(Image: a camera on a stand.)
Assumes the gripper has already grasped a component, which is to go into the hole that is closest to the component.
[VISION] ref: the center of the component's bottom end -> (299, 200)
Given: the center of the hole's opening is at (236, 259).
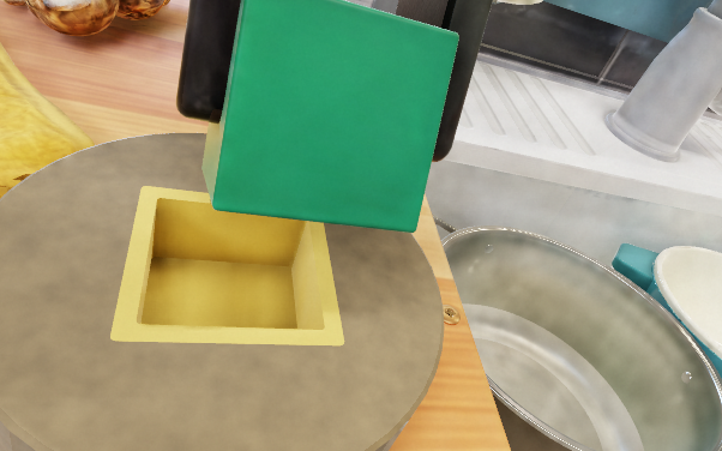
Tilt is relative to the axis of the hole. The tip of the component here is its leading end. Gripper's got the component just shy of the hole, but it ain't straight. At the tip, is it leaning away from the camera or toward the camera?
Toward
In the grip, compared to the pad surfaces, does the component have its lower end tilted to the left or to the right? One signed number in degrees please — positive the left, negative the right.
0
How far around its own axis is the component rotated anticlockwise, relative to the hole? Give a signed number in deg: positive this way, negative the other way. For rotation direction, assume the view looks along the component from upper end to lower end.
2
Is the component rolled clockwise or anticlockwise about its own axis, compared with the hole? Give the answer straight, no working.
anticlockwise
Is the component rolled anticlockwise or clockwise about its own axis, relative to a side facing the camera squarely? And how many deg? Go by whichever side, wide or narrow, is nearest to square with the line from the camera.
anticlockwise, 14 degrees
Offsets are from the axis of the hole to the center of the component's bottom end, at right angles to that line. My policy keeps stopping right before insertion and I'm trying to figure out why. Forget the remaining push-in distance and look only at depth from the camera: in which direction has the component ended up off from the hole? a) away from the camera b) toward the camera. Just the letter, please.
b
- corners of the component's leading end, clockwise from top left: (201, 170), (355, 192), (417, 234), (211, 211)
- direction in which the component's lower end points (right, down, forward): [-0.20, 0.97, 0.16]
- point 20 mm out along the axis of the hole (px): (254, 179)
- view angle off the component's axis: 79 degrees
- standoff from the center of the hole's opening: 2.3 cm
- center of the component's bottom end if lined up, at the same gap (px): (258, 164)
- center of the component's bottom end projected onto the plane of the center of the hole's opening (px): (271, 294)
